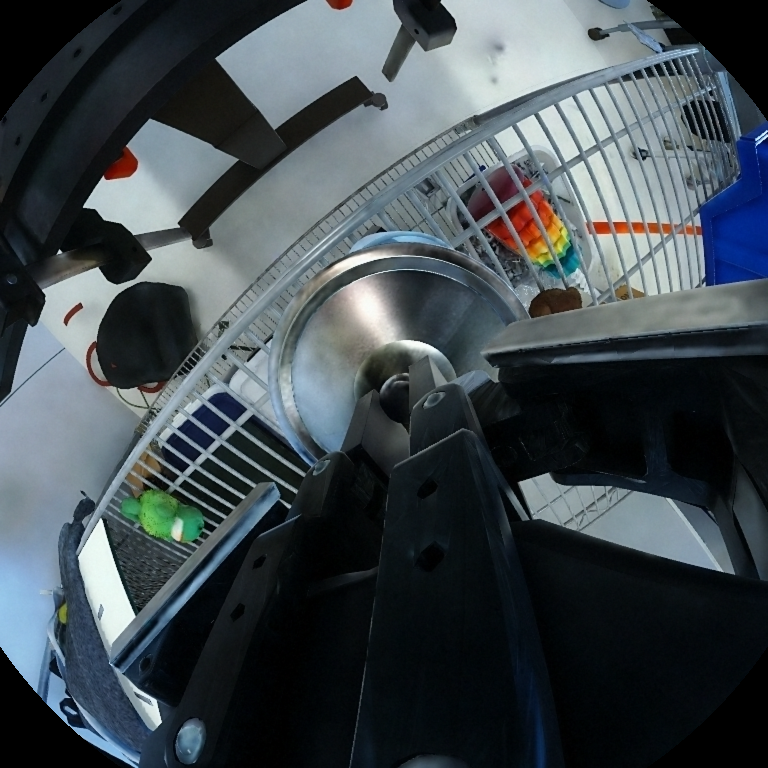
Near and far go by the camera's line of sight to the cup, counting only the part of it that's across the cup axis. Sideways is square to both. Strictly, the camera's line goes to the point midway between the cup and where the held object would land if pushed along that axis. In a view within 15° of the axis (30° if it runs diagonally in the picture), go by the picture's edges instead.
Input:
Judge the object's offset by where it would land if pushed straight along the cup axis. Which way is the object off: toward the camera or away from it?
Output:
Away from the camera, 22.4 mm.
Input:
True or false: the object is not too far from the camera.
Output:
False
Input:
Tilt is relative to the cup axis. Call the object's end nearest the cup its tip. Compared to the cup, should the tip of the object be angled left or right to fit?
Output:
Left.
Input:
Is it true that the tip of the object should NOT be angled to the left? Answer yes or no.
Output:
no
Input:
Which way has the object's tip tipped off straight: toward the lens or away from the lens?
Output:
Away from the lens, by 15°.
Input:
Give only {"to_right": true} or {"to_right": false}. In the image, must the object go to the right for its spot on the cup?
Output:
{"to_right": true}
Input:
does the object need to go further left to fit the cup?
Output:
no
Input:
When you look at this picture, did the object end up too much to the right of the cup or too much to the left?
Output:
left
